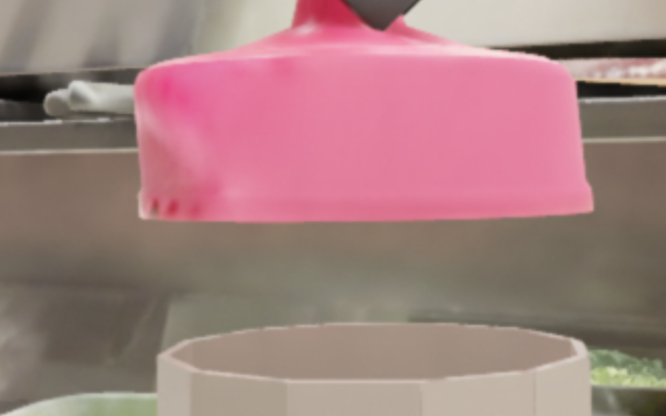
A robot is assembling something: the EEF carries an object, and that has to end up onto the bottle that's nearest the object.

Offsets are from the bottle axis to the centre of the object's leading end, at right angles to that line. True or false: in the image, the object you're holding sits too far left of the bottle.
True

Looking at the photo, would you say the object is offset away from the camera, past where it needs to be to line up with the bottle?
Yes

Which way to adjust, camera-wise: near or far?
Near.

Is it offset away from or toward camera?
Away
